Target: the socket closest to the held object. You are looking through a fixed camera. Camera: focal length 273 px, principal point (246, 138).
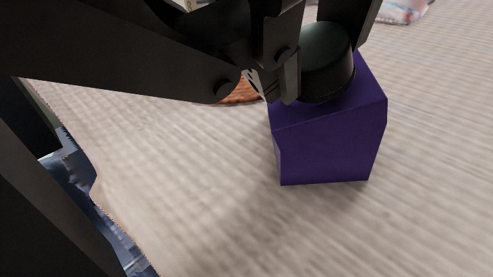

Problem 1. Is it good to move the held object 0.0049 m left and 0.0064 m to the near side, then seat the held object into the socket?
No. That move goes the wrong way. Tilt the held object's back end 2° right and 5° to the far side, pivoting on its leading end. Shift the held object 0.0049 m left and 0.0064 m to the far side. Then guide it straight in.
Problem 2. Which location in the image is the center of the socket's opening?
(309, 84)
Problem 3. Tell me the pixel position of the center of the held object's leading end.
(319, 76)
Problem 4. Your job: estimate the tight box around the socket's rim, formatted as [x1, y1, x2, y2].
[278, 63, 342, 107]
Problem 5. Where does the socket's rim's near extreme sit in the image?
(313, 106)
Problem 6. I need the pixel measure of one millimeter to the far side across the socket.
1.4
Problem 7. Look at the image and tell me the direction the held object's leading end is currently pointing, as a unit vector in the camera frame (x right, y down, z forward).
[0.38, 0.52, 0.76]
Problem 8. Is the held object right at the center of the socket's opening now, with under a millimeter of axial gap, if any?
no
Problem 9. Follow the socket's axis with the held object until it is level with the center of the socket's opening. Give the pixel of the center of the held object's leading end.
(321, 90)
